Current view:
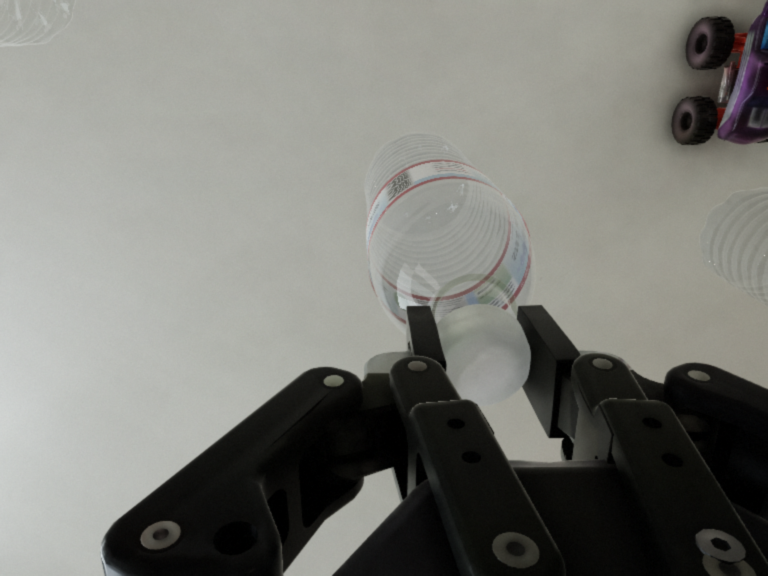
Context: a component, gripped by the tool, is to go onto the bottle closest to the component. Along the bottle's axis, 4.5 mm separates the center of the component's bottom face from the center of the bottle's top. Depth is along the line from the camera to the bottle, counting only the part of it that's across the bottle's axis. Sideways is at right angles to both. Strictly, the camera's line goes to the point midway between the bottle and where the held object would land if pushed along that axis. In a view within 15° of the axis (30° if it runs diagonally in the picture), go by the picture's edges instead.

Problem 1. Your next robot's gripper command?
Swing the component's tail end 2.8 deg right and 3.6 deg closer to the camera, pivoting on its leading end. Shift the component 3 mm right and 2 mm closer to the camera. Then push it straight on.
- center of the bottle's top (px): [480, 330]
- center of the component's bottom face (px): [475, 346]
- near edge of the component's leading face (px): [458, 307]
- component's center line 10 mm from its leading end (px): [481, 365]
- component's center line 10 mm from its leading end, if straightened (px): [482, 363]
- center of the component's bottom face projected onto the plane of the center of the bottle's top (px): [472, 338]
